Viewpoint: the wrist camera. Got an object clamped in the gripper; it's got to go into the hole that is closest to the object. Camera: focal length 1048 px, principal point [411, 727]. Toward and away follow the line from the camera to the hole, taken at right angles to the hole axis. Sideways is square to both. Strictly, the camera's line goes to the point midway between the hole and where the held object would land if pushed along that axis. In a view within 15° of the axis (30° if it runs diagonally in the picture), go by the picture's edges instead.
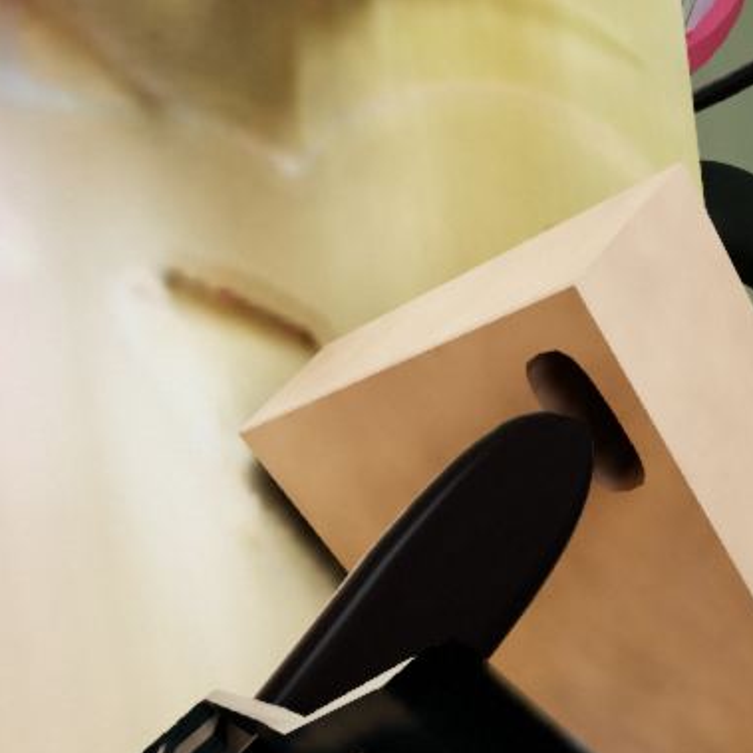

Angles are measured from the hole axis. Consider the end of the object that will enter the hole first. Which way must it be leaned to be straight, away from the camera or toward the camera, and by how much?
Away from the camera, 9°

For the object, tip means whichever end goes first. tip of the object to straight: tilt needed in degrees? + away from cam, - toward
+9°

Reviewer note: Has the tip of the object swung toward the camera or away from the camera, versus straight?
The tip has swung 9° toward the camera.

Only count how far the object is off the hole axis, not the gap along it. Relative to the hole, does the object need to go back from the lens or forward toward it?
Back from the lens, 5.5 mm.

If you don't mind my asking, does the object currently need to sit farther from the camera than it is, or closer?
farther
